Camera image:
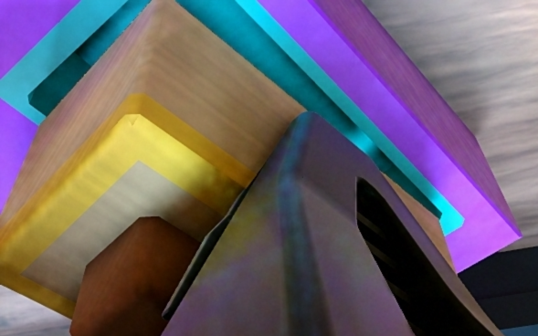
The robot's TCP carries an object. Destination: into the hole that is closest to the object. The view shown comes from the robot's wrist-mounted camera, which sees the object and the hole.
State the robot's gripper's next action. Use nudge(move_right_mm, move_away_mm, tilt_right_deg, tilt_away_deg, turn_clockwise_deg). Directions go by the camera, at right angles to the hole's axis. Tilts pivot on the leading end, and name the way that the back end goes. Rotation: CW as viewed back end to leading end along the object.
nudge(0.1, -0.1, 1, 0, 5)
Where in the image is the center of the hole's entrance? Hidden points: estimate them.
(254, 163)
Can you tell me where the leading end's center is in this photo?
(254, 175)
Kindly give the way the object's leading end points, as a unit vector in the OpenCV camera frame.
[-0.05, -0.63, 0.78]
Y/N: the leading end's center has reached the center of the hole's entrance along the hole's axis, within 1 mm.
no
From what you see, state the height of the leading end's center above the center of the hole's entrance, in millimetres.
3 mm
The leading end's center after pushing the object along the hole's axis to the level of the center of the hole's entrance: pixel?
(253, 163)
